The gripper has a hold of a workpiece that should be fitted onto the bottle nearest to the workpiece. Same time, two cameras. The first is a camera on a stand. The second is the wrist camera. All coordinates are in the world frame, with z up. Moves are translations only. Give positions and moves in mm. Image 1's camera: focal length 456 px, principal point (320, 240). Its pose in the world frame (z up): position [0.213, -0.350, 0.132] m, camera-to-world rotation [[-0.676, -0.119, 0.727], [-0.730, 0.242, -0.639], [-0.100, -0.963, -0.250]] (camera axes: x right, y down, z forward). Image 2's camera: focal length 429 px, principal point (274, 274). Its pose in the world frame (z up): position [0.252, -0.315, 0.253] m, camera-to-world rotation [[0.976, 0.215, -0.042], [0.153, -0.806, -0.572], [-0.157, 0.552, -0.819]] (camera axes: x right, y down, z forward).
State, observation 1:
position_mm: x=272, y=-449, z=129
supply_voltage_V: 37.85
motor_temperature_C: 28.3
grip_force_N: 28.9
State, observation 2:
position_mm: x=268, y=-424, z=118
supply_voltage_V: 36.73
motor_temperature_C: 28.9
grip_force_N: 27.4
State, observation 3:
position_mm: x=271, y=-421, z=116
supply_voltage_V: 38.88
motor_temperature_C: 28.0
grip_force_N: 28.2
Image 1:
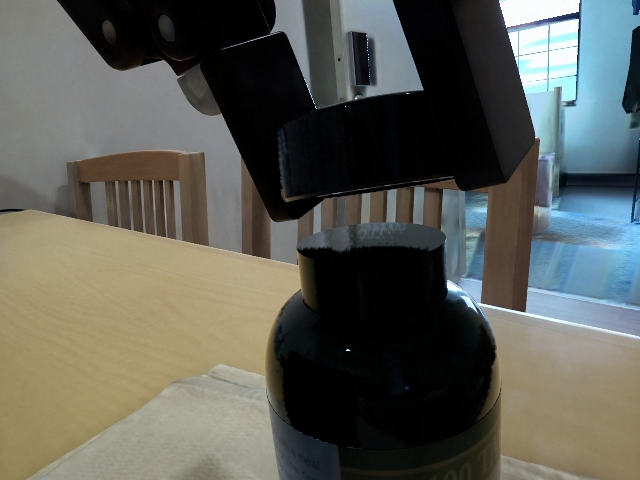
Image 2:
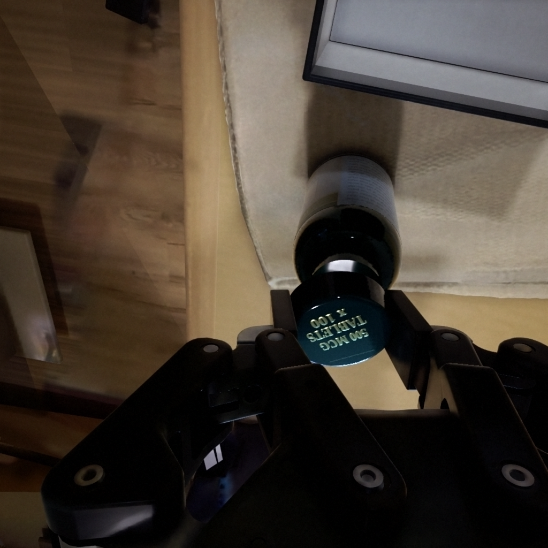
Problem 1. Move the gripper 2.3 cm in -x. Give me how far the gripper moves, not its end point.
x=-23, y=0, z=0

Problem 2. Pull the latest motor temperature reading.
28.0 C

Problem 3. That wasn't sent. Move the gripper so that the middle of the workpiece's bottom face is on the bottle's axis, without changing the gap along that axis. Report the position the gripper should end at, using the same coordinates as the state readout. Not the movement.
x=274, y=-419, z=116
